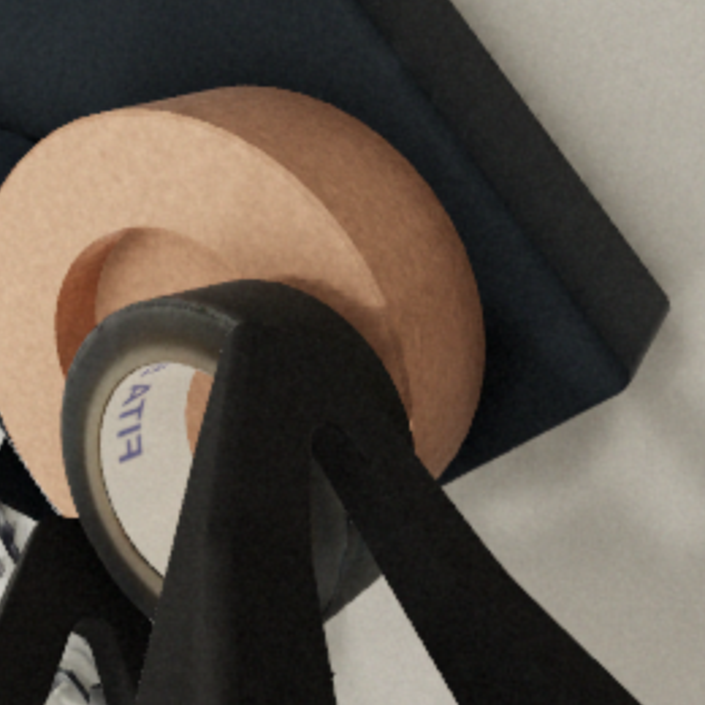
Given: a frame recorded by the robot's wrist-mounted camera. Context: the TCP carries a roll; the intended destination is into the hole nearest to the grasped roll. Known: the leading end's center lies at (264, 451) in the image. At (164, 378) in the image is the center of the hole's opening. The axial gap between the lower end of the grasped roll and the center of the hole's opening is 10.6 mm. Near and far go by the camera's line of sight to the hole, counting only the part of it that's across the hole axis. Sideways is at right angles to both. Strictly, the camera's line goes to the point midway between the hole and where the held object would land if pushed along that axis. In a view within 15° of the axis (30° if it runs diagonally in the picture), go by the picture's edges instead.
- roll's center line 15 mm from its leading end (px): (197, 487)
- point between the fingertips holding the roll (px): (171, 438)
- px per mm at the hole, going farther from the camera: 4.3
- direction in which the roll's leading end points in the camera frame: [0.57, -0.17, 0.81]
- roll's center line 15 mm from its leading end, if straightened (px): (206, 500)
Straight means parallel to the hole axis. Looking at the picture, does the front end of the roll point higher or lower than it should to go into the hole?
lower
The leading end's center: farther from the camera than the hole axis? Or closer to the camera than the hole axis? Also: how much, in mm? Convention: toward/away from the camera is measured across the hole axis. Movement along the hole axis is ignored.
closer, 18.8 mm
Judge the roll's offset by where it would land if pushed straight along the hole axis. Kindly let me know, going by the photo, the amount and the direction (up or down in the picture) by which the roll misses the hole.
Down, 18.5 mm
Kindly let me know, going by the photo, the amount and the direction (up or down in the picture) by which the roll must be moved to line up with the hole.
Up, 18.5 mm
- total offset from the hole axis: 26.3 mm
